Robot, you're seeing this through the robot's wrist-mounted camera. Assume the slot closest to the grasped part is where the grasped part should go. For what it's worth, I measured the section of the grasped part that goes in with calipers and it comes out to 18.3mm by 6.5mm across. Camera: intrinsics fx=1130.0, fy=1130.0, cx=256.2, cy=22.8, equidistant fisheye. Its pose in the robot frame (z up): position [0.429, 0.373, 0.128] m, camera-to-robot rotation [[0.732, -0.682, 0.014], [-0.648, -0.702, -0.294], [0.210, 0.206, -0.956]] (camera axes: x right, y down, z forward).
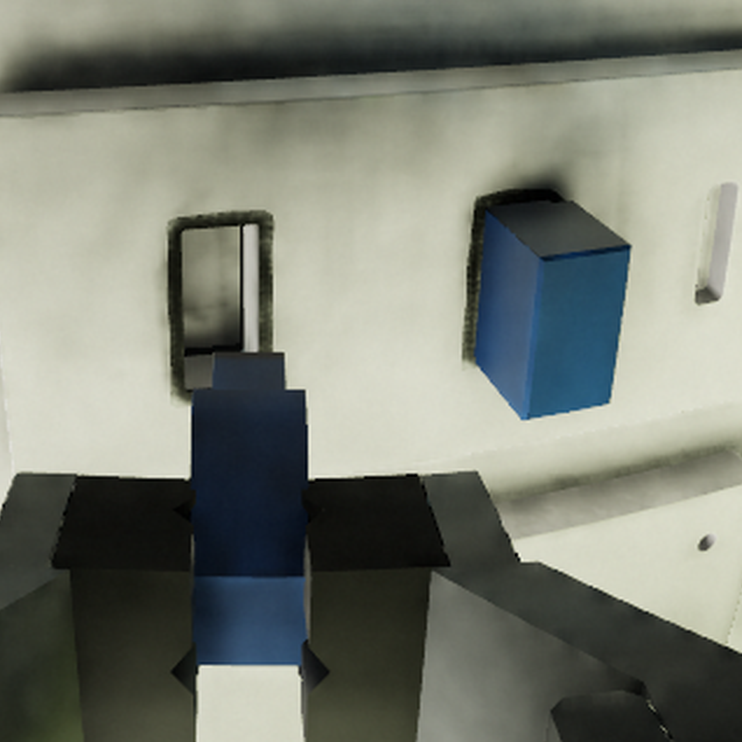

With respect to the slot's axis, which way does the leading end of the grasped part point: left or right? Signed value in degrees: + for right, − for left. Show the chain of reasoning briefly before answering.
Leading end at (247,433)
20 mm back along its center line: (248,569)
If it were straight, that would be at (299,562)
The difference has a component of 49.4 px left
At about 12.52 px/mm, that's 49.4 / 12.52 = 3.9 mm
Its tail end leans asin(3.9 / 20) = 11° that way, so its leading end points right
Answer: 11
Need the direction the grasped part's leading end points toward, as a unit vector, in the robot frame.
[0.16, -0.12, -0.98]
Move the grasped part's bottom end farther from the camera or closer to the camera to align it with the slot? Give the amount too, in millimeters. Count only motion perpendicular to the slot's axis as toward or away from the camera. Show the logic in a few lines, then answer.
Leading end at (247,433), slot at (221,311)
Gap along the axis ≈ 23.0 mm
Pushed straight in, it lands at (206,325)
Its miss has a component of 8.2 px farther from the camera
Scale that way ≈ 7.73 px/mm
Offset = 8.2 / 7.73 = 1.1 mm
Answer: Closer, 1.1 mm
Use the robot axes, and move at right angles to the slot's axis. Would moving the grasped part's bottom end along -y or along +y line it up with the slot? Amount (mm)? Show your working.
Move right ≈ 2.2 mm, along [0.92, -0.40, 0.00]
Move farther from the camera ≈ -1.1 mm, along [-0.40, -0.92, 0.00]
y: 2.2 × -0.4 + -1.1 × -0.92 = 0.1 mm
Answer: +y, 0.1 mm
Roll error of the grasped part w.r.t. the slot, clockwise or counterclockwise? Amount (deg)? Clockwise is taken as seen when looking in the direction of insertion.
0°
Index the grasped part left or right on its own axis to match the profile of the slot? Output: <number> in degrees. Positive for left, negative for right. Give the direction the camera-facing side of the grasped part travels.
0
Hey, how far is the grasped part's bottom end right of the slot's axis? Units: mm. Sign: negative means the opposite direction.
-2.2
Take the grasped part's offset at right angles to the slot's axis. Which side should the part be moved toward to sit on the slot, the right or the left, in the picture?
right
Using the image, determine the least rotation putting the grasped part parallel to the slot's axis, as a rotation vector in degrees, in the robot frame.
[7, 9, 0]
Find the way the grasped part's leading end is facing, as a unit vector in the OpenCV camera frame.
[-0.01, -0.23, 0.97]
